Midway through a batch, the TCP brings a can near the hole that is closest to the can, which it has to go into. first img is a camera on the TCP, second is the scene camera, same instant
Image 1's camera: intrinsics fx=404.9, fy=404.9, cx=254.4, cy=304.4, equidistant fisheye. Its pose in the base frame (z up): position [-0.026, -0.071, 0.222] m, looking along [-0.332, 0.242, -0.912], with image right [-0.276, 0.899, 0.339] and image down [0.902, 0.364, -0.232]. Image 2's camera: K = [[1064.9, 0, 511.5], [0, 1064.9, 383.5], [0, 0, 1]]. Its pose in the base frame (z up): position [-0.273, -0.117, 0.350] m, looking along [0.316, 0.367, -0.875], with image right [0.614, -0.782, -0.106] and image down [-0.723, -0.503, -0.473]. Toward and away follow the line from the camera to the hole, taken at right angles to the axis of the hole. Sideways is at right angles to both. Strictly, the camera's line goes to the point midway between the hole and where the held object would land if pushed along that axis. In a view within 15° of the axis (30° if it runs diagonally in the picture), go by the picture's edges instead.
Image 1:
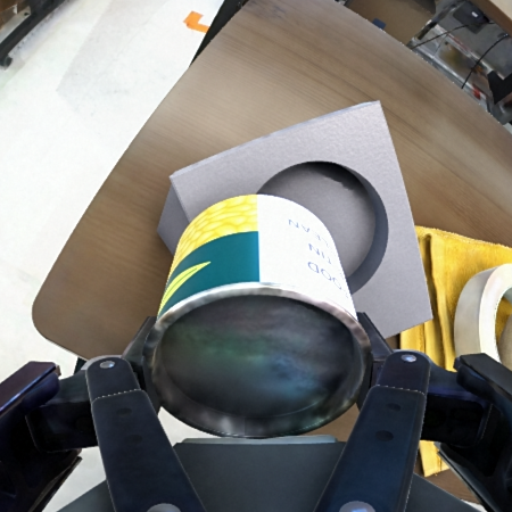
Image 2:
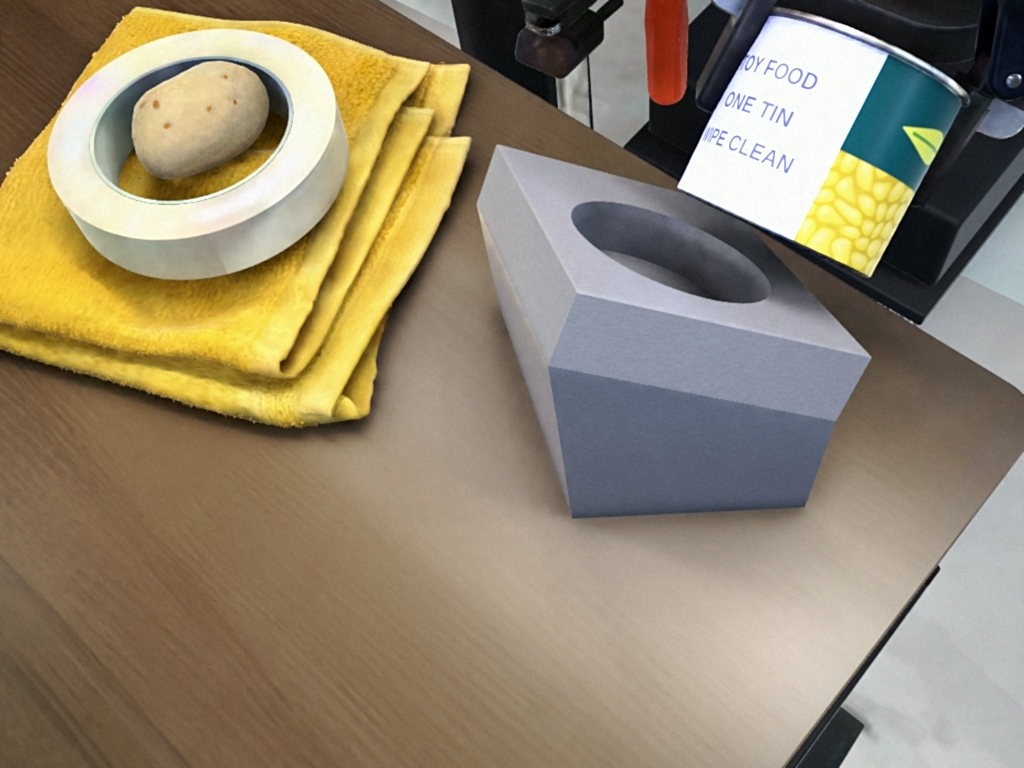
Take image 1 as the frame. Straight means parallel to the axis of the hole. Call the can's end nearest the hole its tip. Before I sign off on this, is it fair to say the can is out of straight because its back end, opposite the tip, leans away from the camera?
Yes
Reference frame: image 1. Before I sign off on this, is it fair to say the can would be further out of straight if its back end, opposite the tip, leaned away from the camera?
Yes
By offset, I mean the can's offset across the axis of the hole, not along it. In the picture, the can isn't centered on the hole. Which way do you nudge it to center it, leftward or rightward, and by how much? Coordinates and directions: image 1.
Rightward, 28.1 mm
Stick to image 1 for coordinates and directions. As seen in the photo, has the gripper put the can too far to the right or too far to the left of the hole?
It has put it too far to the left.
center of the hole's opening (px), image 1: [318, 237]
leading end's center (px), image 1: [256, 269]
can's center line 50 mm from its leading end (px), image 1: [257, 364]
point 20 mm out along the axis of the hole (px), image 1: [329, 250]
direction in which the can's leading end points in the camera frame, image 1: [0.00, -0.63, 0.78]
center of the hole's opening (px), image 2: [671, 249]
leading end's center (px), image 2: [771, 233]
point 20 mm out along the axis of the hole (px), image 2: [697, 188]
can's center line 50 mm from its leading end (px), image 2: [850, 76]
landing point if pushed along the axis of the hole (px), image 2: [753, 270]
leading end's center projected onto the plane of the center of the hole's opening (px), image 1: [253, 259]
